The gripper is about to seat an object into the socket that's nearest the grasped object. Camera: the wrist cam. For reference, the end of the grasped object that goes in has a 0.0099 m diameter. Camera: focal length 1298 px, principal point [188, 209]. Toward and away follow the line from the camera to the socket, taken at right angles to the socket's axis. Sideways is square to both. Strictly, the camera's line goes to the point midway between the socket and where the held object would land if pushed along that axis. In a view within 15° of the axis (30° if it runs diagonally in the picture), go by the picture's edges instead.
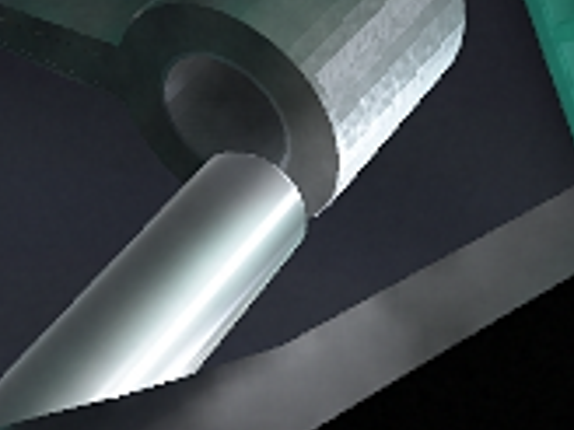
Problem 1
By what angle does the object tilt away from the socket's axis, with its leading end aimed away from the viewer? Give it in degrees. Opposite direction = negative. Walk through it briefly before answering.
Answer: If it were straight, the object would be seen about 54° from end-on
It's seen about 49° from end-on
Its tail end leans 54 - 49 = 5° toward the viewer, so its leading end points away from the viewer
Answer: 5
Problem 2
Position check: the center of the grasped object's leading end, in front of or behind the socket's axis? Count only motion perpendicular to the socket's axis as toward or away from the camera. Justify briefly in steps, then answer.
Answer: Leading end at [258, 196], socket at [224, 118]
Gap along the axis ≈ 1.3 mm
Pushed straight in, it lands at [266, 187]
Its miss has a component of 20.6 px away from the viewer
Scale that way ≈ 7.48 px/mm
Offset = 20.6 / 7.48 = 2.8 mm
Answer: behind
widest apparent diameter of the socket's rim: 145 px
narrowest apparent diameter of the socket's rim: 89 px
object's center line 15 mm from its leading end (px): [158, 310]
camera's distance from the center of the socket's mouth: 10.5 cm
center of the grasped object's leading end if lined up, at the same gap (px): [215, 127]
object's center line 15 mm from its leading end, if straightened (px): [150, 315]
